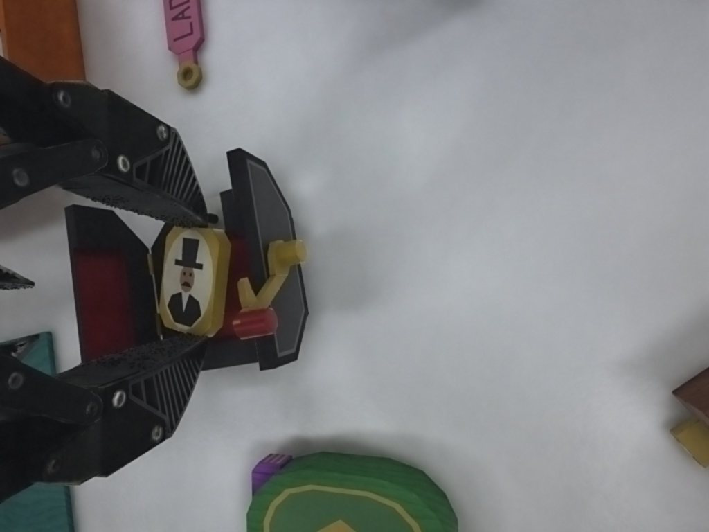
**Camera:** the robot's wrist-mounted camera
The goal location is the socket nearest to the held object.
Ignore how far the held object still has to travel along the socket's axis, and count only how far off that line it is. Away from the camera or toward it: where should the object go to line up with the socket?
Toward it
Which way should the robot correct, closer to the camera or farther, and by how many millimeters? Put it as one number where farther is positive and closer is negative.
-2.5 mm
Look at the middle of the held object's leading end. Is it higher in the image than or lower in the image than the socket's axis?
Higher
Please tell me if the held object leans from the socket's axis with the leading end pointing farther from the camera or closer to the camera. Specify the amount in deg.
Closer, 14°
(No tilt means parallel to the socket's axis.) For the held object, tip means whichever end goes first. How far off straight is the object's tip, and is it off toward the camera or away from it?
14°, toward the camera
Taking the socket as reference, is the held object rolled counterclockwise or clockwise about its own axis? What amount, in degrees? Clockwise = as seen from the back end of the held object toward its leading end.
Clockwise, 19°
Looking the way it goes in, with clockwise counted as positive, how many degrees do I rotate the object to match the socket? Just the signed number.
-19
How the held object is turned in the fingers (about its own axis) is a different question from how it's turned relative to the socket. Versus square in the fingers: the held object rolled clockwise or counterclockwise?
Clockwise
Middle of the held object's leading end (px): (200, 279)
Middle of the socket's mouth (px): (218, 287)
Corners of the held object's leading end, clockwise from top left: (180, 225), (233, 230), (222, 339), (170, 323)
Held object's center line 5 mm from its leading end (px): (190, 279)
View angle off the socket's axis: 36°
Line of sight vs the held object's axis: 53°
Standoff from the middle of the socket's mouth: 10.6 mm
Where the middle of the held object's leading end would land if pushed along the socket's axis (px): (214, 279)
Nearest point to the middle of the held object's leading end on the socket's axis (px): (204, 288)
